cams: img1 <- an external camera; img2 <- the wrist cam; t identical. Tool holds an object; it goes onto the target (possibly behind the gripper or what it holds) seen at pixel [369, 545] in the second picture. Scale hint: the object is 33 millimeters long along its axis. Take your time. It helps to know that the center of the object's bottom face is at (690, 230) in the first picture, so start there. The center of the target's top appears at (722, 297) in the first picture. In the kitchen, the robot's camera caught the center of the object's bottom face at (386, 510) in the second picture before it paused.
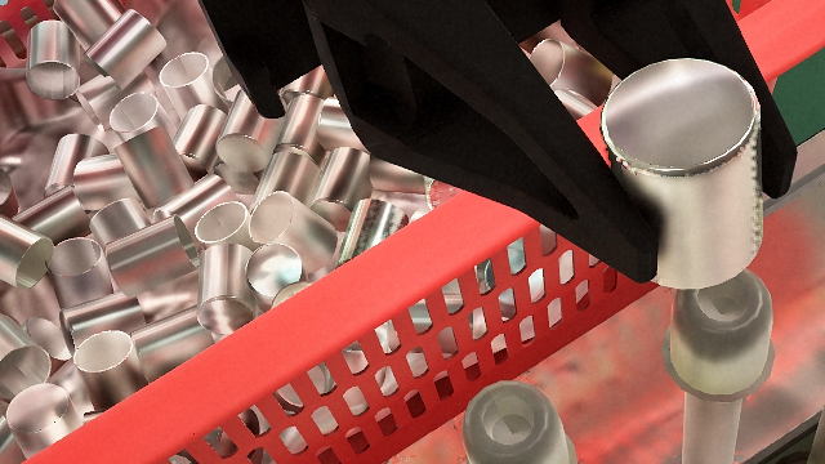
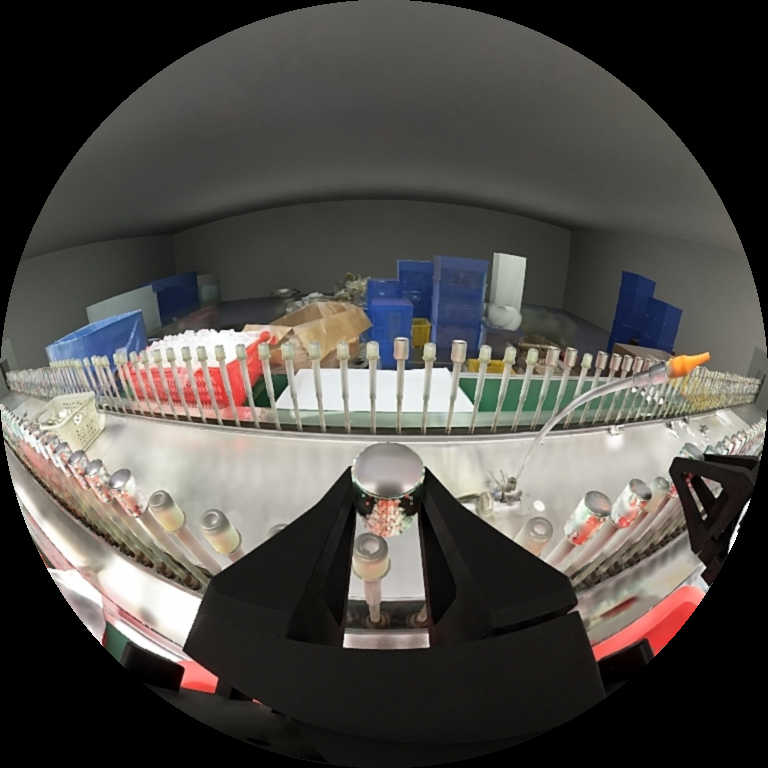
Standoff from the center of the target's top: 34.9 mm
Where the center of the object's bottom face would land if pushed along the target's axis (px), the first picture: (688, 318)
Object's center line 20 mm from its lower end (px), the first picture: (682, 160)
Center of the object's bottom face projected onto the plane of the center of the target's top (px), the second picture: (385, 545)
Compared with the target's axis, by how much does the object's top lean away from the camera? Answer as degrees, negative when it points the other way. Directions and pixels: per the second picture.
-7
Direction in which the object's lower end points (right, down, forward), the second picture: [-0.01, 0.82, 0.57]
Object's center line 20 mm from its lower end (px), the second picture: (387, 486)
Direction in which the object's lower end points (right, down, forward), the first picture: [0.23, 0.60, 0.77]
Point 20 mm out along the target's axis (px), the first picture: (726, 248)
